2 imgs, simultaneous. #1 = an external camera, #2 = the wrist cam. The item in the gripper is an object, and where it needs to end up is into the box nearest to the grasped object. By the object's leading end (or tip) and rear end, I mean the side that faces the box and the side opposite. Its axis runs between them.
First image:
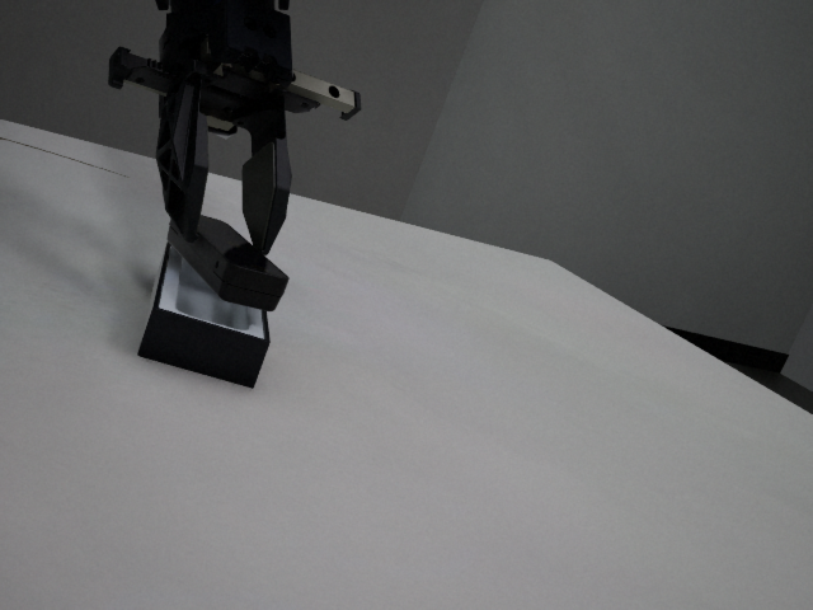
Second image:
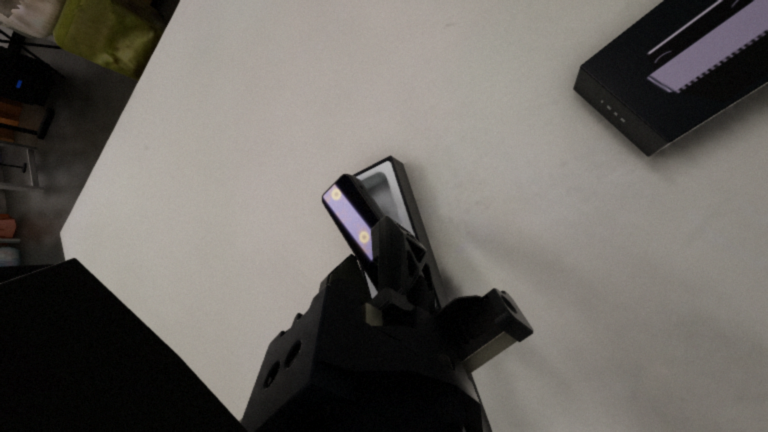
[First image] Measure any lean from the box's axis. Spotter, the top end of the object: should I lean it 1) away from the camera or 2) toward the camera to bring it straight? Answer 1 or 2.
2

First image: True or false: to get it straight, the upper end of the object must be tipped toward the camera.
True

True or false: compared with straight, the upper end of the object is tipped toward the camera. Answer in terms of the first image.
False
